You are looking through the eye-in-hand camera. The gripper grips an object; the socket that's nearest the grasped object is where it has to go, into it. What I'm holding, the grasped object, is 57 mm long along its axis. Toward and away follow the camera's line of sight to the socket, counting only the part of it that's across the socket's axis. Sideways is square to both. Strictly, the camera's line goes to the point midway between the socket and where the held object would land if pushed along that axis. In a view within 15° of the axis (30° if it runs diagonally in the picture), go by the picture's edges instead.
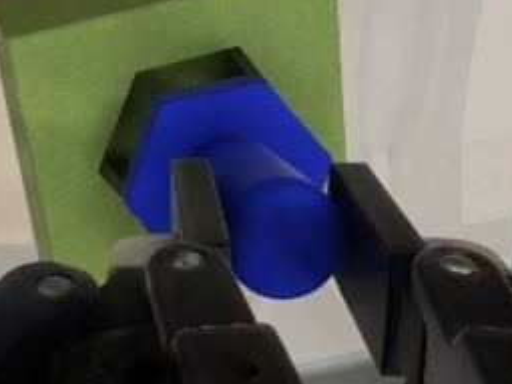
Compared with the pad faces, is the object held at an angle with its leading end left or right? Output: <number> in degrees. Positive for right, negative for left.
-6
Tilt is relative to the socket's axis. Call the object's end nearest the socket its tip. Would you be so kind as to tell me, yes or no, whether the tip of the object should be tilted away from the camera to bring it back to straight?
No
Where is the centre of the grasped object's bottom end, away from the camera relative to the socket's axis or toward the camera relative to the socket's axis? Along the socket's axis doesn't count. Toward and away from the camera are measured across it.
Away
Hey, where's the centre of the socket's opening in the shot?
(198, 143)
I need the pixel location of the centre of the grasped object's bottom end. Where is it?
(218, 169)
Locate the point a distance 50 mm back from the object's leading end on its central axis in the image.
(277, 231)
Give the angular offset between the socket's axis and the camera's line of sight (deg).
35°
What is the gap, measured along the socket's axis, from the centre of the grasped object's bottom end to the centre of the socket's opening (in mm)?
8.6 mm
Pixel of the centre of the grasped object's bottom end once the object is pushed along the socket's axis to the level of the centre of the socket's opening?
(204, 153)
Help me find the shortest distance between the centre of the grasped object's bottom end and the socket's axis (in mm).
3.6 mm
